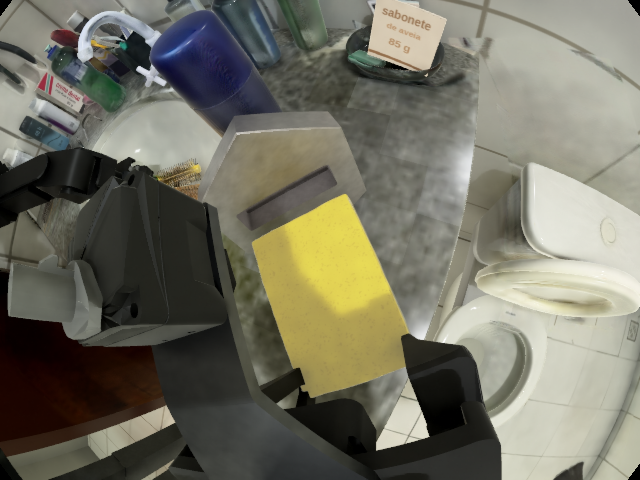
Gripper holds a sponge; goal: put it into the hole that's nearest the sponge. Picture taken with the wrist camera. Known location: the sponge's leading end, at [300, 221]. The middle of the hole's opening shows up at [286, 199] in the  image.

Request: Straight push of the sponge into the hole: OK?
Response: Not yet. Tilt the sponge's back end 17.3° nearer to the camera, pivoting on its leading end. Roll it 3.9° clockwise, as seen from its back end. Shift the sponge 4.1 mm to the left and 6.8 mm nearer to the camera. Then slide it straight in.
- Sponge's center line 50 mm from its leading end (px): [328, 292]
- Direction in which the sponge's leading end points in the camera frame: [-0.35, -0.88, 0.33]
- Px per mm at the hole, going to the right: 1.5
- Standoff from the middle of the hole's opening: 17.3 mm
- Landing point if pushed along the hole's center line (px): [294, 204]
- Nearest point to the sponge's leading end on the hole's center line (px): [292, 216]
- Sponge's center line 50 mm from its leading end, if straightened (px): [324, 285]
